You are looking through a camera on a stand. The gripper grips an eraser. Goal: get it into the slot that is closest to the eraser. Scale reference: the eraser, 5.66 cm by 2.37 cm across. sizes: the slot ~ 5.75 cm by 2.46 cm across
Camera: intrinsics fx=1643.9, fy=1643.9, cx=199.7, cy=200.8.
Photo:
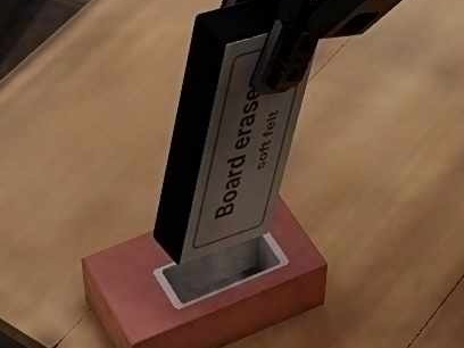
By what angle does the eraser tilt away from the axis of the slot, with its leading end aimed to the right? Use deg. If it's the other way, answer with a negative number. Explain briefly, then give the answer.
Leading end at [211, 235]
50 mm back along its center line: [228, 159]
If it were straight, that would be at [210, 170]
The difference has a component of 18.0 px to the right
At about 2.1 px/mm, that's 18.0 / 2.1 = 8.6 mm
Its back end leans asin(8.6 / 50) = 10° that way, so its leading end points to the left
=> -10
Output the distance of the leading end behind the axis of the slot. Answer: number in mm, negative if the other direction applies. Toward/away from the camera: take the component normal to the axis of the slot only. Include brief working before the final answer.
Leading end at [211, 235], slot at [221, 266]
Gap along the axis ≈ 35.6 mm
Pushed straight in, it lands at [211, 278]
Its miss has a component of 11.9 px toward the viewer
Scale that way ≈ 1.55 px/mm
Offset = 11.9 / 1.55 = 7.7 mm
=> -7.7
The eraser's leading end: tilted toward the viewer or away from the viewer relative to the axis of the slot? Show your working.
If it were straight, the eraser would be seen about 39° from end-on
It's seen about 48° from end-on
Its back end leans 48 - 39 = 9° away from the viewer, so its leading end points toward the viewer
=> Toward
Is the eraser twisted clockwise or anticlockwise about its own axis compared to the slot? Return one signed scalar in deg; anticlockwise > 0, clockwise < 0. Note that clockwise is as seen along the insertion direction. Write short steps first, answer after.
Across its leading end, its midline runs from [164, 252] to [256, 220]
Matched to the slot, that would run from [160, 247] to [259, 224]
So it's rolled about 7° anticlockwise
=> 7
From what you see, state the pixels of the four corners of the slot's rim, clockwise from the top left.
[160, 270], [259, 230], [281, 263], [182, 304]
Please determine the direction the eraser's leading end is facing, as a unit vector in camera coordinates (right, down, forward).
[-0.16, 0.74, 0.65]
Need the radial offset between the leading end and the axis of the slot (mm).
9.3 mm
